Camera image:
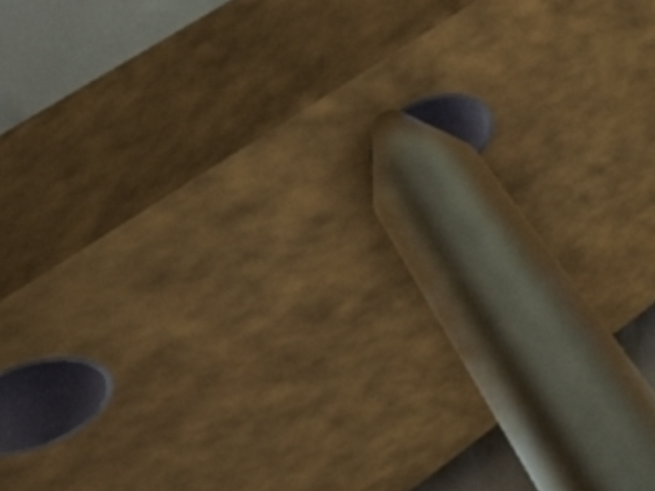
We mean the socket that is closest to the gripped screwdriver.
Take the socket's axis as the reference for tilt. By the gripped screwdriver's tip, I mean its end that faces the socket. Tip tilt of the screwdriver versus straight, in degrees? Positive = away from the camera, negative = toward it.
+4.5°
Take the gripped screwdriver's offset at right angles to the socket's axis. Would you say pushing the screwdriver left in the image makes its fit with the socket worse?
Yes
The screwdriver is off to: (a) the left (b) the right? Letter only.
a
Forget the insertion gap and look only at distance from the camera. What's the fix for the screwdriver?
Move it away from the camera.
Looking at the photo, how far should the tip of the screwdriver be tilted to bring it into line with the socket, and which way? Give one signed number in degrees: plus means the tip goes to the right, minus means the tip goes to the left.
9.5°
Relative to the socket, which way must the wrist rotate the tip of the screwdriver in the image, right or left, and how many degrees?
Right, 9.5 degrees
